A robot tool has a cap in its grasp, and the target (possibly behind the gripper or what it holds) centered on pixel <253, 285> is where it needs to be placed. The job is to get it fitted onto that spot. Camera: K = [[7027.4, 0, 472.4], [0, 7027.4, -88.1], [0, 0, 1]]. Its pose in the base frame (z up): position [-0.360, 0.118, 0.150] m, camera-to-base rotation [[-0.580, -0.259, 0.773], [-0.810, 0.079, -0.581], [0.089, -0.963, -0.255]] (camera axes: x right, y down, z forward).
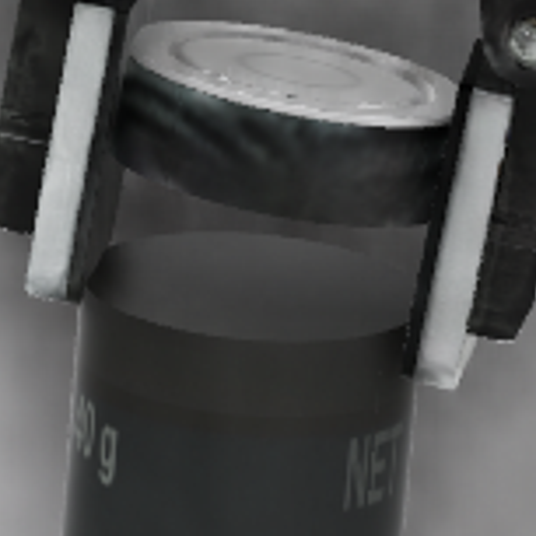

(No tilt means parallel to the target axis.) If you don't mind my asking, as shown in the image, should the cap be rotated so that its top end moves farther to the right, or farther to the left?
Its top end should move 6° farther to the left.
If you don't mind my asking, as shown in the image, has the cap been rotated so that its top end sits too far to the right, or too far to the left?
Its top end sits 6° too far to the right.
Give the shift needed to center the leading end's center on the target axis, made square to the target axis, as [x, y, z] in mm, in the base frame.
[0.7, 1.7, 0.0]
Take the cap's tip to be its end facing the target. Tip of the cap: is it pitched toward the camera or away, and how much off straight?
Toward, 4°
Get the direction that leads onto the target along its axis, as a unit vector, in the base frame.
[0.00, 0.00, -1.00]
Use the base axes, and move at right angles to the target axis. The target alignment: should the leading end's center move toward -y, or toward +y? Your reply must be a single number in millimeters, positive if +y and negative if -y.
+1.7
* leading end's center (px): (278, 176)
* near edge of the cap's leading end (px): (276, 217)
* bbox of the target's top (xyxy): [79, 231, 427, 342]
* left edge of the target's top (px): (79, 270)
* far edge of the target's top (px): (258, 233)
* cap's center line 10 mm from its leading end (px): (294, 93)
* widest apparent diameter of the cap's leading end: 347 px
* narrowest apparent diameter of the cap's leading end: 79 px
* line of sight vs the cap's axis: 77 deg
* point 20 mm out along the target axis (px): (267, 120)
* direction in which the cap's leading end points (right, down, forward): [-0.19, 0.96, 0.19]
